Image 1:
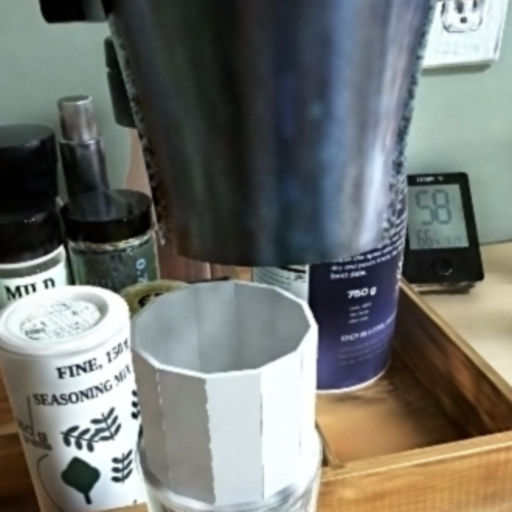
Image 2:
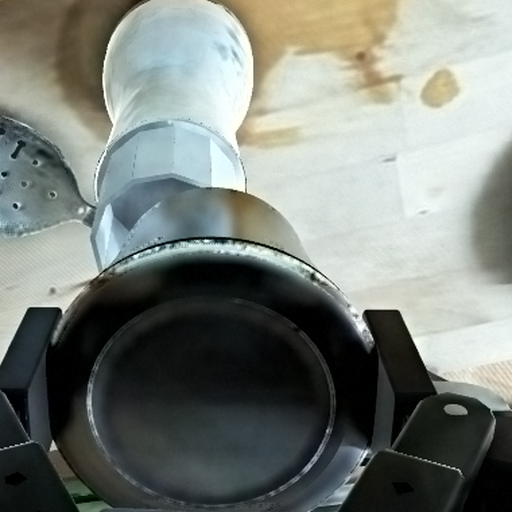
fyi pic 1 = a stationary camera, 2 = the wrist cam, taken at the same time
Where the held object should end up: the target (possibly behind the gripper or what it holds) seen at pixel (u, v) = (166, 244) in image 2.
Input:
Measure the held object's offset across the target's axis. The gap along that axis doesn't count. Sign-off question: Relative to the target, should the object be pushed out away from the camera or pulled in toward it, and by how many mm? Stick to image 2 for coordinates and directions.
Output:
Out away from the camera, 1.8 mm

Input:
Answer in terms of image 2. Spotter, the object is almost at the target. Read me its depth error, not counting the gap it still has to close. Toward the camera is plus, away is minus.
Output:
+1.8 mm

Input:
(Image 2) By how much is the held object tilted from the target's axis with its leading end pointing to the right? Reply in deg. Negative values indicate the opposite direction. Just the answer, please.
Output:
1

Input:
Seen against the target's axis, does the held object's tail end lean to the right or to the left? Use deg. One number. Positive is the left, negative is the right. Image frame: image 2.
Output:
1

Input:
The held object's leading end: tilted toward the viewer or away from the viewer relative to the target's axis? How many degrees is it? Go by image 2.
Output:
6 degrees away

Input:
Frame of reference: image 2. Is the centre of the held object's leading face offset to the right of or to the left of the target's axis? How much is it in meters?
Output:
0.0120 m right

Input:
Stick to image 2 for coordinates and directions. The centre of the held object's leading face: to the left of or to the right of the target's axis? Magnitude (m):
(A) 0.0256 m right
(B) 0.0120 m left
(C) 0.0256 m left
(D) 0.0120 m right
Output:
D
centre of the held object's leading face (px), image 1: [276, 228]
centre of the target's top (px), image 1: [222, 323]
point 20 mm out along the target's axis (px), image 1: [217, 239]
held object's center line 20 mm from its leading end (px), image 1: [273, 125]
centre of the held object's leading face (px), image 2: [211, 277]
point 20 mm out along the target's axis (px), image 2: [164, 280]
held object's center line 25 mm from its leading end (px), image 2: [211, 321]
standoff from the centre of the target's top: 0.0214 m
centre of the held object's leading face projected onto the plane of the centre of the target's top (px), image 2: [210, 238]
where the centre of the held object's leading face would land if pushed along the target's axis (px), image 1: [276, 318]
